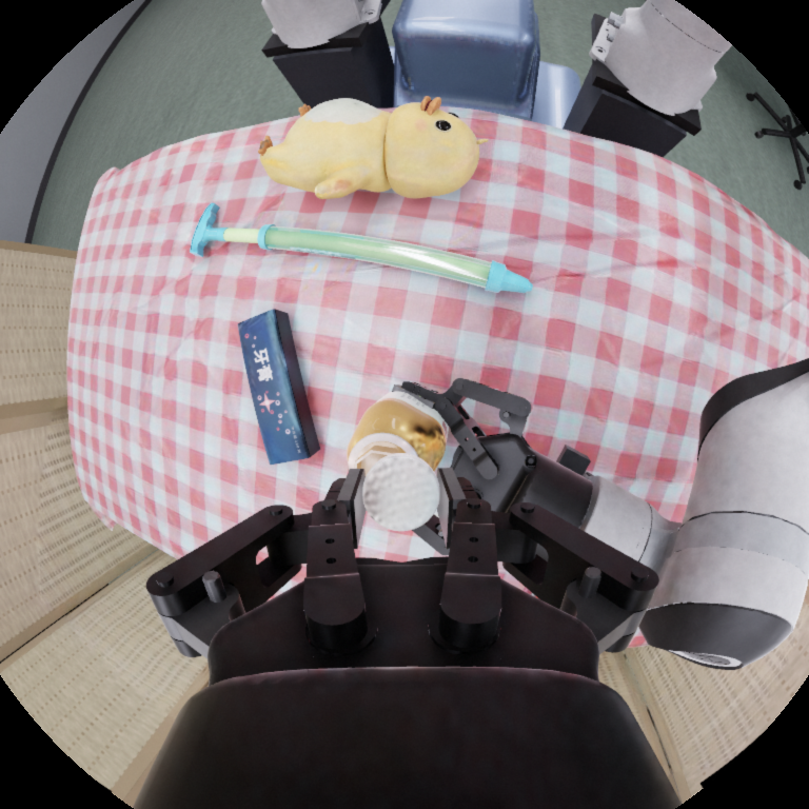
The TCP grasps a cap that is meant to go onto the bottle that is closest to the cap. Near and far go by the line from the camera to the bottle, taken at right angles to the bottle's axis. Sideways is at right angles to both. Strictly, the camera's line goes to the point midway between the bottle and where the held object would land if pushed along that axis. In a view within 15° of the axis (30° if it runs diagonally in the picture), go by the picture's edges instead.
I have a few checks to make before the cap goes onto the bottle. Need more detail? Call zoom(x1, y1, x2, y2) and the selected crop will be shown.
zoom(330, 410, 500, 580)
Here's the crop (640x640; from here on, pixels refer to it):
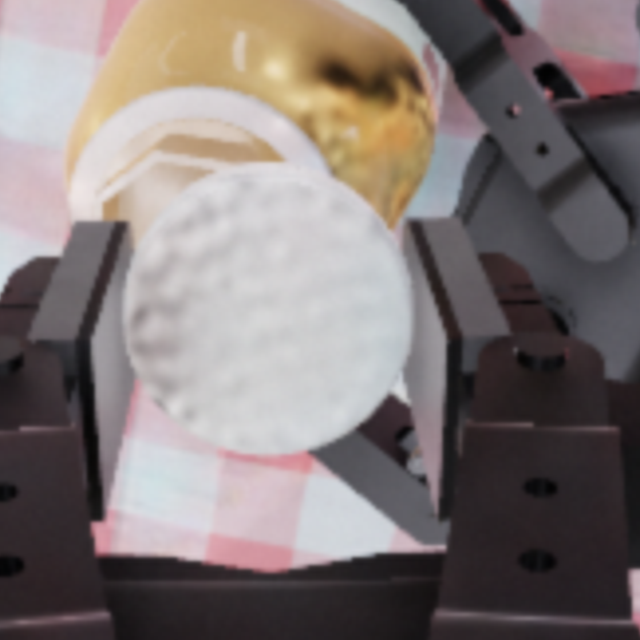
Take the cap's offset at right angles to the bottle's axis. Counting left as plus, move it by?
12.7 mm
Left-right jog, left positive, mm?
12.7 mm
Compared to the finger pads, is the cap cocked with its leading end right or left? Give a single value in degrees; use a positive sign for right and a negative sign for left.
0
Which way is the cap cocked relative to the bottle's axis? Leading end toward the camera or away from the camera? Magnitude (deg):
away, 16 degrees
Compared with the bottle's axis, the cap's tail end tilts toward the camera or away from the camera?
toward
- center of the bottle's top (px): (186, 250)
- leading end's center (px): (268, 298)
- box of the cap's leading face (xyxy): [130, 161, 405, 429]
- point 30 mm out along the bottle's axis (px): (133, 338)
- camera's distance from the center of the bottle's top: 17.9 cm
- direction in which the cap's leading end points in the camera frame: [-0.01, 0.07, 1.00]
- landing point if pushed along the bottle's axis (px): (283, 258)
